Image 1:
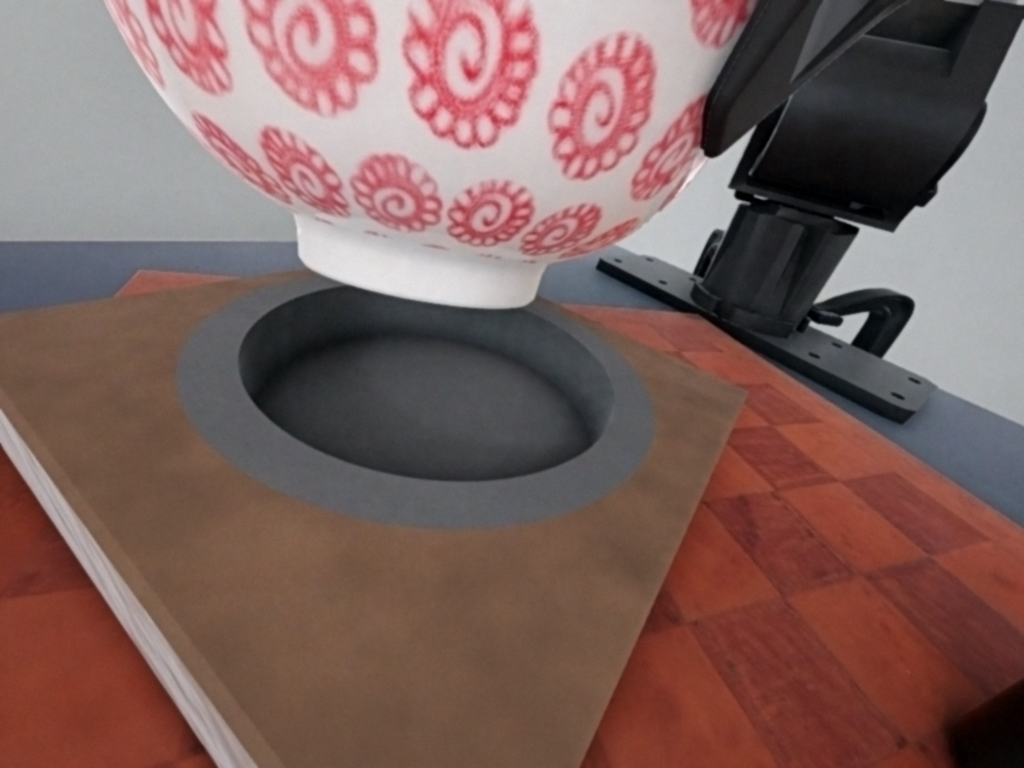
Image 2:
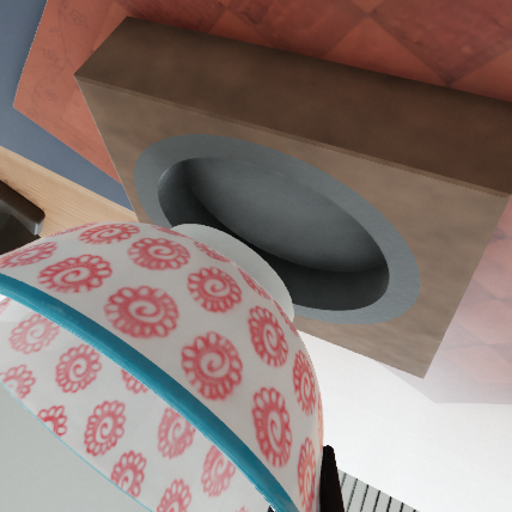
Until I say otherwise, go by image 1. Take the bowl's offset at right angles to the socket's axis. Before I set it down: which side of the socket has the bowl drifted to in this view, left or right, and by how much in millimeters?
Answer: Left, 6.8 millimeters
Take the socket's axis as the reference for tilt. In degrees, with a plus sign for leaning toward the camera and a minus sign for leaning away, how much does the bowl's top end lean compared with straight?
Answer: -11°
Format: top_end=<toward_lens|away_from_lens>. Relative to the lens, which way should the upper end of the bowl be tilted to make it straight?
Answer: top_end=toward_lens
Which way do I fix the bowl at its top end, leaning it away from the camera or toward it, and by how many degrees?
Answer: Toward the camera, 11°
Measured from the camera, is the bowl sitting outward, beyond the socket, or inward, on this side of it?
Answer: Outward
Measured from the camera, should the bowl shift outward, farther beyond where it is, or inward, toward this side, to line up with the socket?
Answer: Inward
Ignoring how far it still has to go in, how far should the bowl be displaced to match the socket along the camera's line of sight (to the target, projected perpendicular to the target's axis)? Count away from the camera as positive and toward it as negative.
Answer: -3.0 mm
